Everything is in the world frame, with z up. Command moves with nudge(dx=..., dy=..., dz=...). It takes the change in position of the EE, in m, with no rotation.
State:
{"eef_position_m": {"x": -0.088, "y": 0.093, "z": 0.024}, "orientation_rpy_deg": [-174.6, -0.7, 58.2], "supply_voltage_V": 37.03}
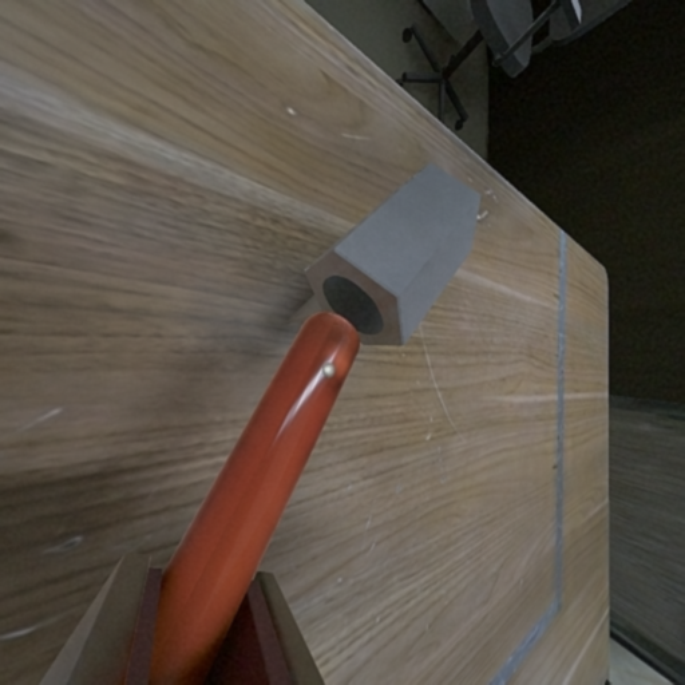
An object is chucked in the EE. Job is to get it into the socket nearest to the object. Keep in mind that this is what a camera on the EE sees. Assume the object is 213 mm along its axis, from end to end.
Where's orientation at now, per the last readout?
[-174.6, -0.7, 58.2]
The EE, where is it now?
{"x": -0.088, "y": 0.093, "z": 0.024}
